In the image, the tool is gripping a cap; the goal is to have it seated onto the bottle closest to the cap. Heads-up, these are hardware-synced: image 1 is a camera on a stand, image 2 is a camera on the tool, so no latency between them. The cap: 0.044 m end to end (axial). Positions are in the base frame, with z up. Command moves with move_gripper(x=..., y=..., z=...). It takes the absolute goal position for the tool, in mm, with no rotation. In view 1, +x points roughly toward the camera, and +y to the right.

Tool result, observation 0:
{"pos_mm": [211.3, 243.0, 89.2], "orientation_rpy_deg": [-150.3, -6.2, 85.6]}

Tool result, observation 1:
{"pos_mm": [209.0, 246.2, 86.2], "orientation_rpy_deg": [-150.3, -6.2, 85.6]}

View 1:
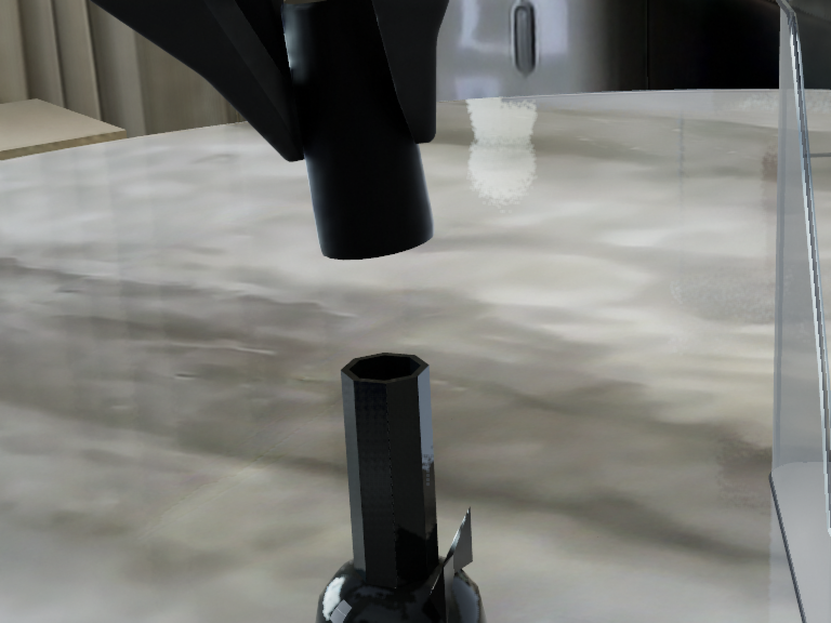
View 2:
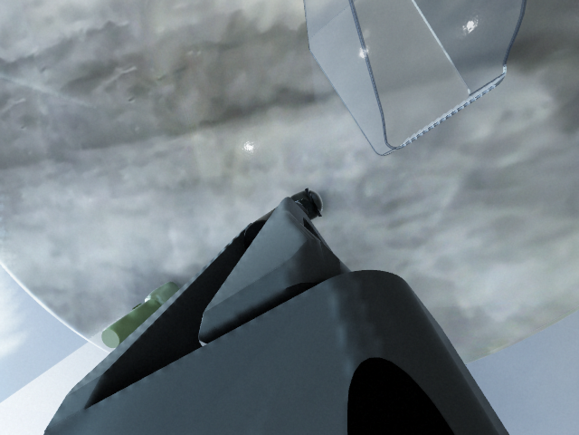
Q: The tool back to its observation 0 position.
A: move_gripper(x=211.3, y=243.0, z=89.2)
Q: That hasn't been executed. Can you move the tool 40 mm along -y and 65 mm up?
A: move_gripper(x=209.0, y=206.2, z=151.2)
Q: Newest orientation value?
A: [-150.3, -6.2, 85.6]
